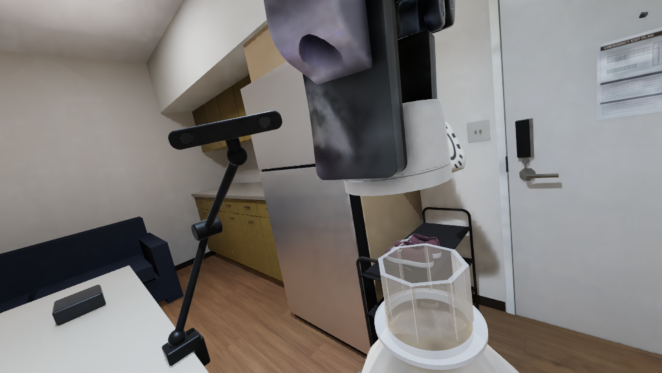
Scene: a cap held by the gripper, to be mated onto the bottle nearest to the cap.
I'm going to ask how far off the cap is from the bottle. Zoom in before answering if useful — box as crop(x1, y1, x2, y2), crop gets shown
crop(280, 110, 490, 320)
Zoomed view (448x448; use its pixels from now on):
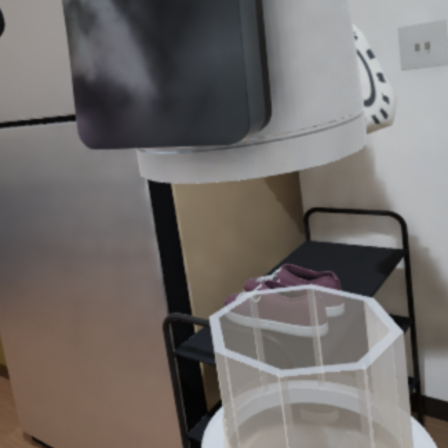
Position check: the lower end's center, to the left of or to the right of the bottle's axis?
left
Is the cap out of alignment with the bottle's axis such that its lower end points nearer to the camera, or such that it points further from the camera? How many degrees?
0 deg
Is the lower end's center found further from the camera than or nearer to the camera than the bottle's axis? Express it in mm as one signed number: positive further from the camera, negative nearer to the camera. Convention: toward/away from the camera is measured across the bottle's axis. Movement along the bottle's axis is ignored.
4.1
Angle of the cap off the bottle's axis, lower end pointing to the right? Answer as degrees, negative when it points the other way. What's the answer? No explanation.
1
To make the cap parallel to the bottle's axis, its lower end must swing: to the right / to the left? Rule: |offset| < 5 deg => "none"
none
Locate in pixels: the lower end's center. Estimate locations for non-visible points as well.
[247, 155]
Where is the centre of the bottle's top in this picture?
[297, 323]
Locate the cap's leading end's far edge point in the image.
[247, 136]
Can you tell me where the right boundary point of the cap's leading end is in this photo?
[366, 139]
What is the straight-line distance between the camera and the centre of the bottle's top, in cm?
8.2 cm
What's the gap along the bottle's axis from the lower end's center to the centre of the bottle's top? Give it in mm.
23.9 mm
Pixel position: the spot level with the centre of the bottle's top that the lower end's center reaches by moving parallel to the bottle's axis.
[268, 311]
